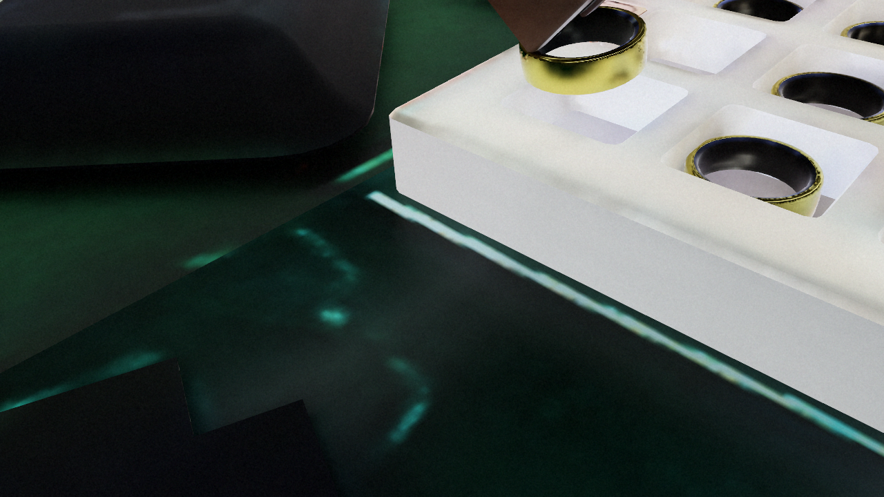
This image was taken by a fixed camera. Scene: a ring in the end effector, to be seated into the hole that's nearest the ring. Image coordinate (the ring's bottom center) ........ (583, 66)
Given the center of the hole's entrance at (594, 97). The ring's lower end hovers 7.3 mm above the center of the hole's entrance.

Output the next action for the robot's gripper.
Tilt the ring's upper end 7 degrees right and 3 degrees to the far side, pivoting on its bottom. Move the ring 2.5 mm right and 1.9 mm to the far side. Then guide it straight in.
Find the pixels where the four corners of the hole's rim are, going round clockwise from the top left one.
(497, 103), (576, 57), (690, 91), (615, 146)
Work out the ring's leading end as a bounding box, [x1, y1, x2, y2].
[522, 38, 646, 97]
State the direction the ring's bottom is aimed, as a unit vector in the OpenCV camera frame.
[0.17, 0.76, 0.63]
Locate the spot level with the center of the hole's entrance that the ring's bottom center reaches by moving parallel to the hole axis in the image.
(581, 101)
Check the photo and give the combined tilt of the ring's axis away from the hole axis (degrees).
7
